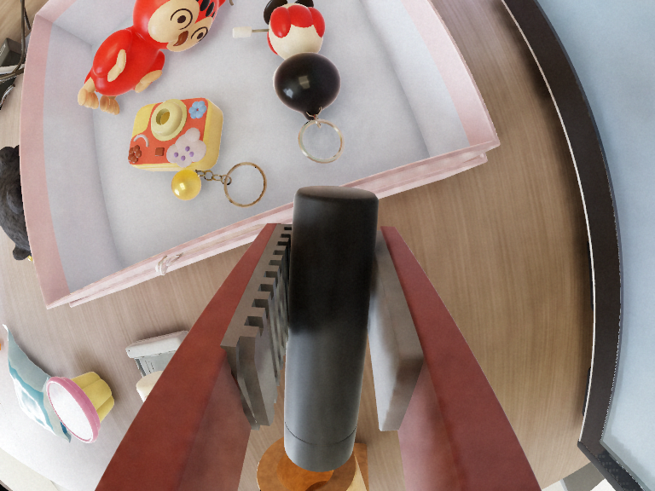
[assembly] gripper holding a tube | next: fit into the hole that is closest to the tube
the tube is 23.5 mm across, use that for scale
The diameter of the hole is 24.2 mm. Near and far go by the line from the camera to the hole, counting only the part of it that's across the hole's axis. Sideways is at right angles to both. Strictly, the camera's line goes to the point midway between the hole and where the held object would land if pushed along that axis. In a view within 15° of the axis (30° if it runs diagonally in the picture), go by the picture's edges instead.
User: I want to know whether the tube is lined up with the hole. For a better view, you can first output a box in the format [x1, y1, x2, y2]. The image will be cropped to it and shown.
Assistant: [130, 171, 450, 491]
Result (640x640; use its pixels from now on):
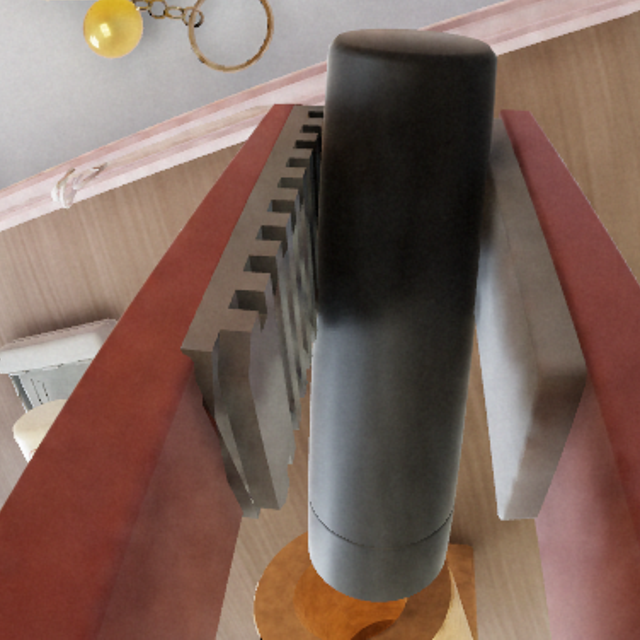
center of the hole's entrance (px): (349, 593)
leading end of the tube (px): (377, 547)
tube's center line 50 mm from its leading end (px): (394, 325)
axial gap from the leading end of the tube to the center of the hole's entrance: 22.5 mm
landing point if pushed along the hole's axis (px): (403, 602)
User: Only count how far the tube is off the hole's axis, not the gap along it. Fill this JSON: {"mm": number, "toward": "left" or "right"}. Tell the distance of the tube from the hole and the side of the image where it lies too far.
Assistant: {"mm": 8.7, "toward": "right"}
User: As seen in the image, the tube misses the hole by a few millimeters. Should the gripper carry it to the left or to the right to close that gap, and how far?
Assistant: To the left, 8.7 mm
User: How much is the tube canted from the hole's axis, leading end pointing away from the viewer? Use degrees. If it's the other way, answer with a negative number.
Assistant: 7.0
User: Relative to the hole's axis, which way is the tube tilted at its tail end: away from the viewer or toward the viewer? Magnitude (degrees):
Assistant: toward, 7.0°
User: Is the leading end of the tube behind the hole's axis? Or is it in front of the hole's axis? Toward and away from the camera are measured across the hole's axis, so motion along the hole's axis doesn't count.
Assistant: in front
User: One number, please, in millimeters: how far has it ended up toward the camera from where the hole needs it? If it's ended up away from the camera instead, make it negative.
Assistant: +7.5 mm
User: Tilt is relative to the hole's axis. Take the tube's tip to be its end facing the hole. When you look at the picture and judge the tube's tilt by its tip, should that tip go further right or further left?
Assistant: The tip should go further right.
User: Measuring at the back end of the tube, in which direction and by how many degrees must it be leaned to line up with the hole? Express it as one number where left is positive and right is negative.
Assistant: +13.4°
